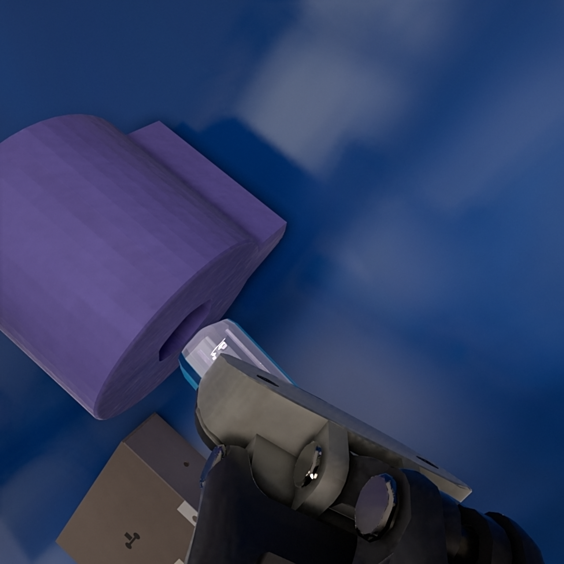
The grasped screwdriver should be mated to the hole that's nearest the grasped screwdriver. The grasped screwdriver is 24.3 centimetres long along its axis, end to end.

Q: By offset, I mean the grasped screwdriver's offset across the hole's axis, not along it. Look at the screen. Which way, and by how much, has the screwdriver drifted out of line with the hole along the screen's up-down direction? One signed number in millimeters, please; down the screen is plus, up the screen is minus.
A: -0.9 mm
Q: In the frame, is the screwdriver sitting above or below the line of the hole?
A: Above
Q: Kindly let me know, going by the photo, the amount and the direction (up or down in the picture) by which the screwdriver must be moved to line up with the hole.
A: Down, 0.9 mm
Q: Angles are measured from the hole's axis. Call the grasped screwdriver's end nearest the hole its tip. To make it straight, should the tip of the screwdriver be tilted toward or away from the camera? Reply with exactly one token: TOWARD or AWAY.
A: TOWARD
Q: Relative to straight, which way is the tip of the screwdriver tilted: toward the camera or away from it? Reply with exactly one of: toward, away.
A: away
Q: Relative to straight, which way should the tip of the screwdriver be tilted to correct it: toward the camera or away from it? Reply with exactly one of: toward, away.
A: toward
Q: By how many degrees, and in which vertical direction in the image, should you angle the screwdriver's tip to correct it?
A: 6° down
